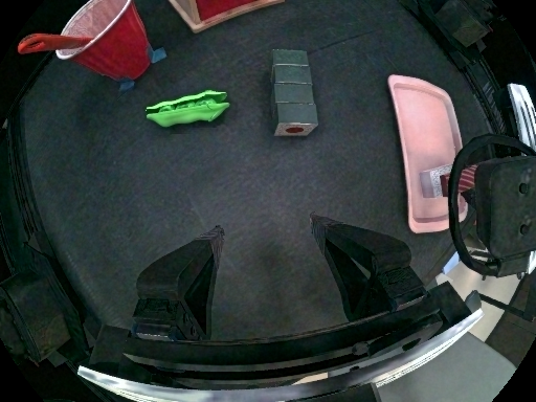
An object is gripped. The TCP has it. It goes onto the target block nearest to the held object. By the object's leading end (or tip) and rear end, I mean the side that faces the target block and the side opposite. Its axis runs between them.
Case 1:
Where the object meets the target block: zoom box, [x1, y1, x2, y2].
[410, 110, 520, 220]
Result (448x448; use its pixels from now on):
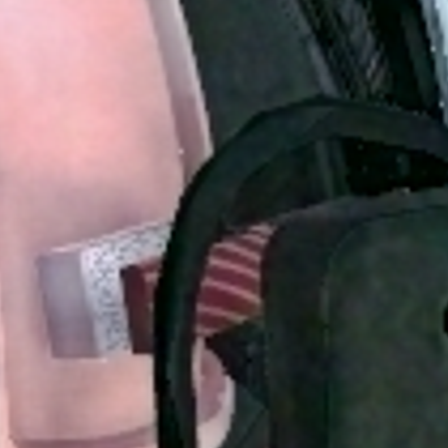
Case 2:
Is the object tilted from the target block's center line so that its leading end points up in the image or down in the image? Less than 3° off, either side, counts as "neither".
neither
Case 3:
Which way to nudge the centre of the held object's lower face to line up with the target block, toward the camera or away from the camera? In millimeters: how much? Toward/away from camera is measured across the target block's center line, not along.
Unclear from this view: somewhere between 7 mm away and 19 mm away. A closer look or another angle would help.
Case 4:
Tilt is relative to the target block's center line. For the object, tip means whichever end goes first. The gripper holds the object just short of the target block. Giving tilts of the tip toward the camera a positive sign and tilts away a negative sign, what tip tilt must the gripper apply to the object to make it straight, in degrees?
+6.8°
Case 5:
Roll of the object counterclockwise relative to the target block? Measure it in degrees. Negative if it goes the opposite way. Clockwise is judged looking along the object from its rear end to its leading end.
-0.3
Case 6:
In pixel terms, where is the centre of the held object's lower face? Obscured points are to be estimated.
(200, 285)
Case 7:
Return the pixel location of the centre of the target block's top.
(151, 285)
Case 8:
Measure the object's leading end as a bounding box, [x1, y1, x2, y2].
[115, 225, 267, 354]
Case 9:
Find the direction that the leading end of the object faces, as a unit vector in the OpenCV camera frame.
[0.05, -0.05, 1.00]
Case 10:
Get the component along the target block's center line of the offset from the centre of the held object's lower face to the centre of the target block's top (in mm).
32 mm
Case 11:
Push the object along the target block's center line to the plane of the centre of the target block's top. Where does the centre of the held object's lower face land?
(127, 290)
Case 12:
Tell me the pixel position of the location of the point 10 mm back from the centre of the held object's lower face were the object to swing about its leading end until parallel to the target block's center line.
(225, 283)
